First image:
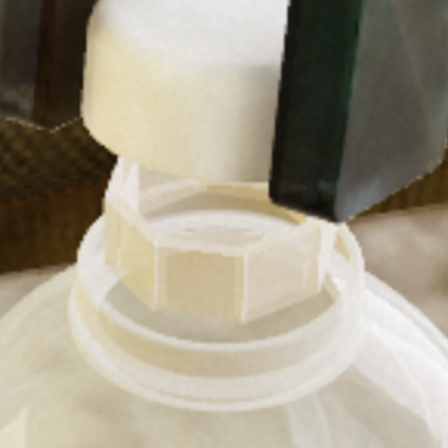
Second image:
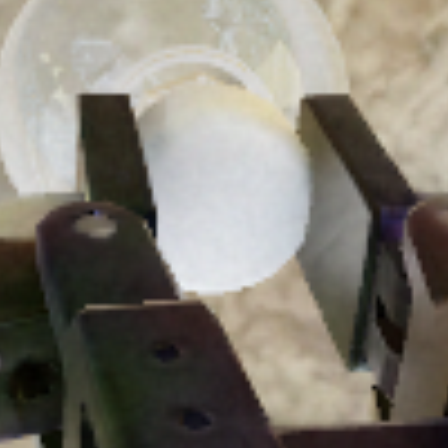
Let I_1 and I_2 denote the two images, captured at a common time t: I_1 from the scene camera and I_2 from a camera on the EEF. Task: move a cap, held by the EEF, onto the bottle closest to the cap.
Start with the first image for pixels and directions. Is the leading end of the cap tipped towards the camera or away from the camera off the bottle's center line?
towards

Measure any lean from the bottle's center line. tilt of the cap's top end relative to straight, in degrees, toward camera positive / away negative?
-11°

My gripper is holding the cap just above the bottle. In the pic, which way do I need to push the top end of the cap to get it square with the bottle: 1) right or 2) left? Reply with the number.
2

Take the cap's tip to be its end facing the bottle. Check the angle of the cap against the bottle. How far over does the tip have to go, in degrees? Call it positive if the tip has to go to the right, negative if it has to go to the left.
+2°

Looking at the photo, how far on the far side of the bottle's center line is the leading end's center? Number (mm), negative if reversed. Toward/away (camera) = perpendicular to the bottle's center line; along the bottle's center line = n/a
2

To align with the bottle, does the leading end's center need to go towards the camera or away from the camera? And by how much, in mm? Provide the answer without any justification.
towards, 2 mm
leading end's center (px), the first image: (228, 119)
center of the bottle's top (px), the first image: (221, 185)
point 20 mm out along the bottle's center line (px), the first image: (224, 6)
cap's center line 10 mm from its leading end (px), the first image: (234, 19)
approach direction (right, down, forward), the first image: [0.00, 0.81, 0.59]
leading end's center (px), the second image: (208, 176)
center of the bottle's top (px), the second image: (199, 153)
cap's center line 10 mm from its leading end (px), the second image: (220, 204)
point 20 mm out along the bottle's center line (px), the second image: (214, 179)
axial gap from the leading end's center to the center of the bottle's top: 6 mm
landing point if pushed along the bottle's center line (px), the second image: (204, 169)
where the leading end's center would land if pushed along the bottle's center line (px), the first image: (227, 169)

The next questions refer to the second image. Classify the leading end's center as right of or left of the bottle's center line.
right

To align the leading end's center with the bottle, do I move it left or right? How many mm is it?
left, 1 mm
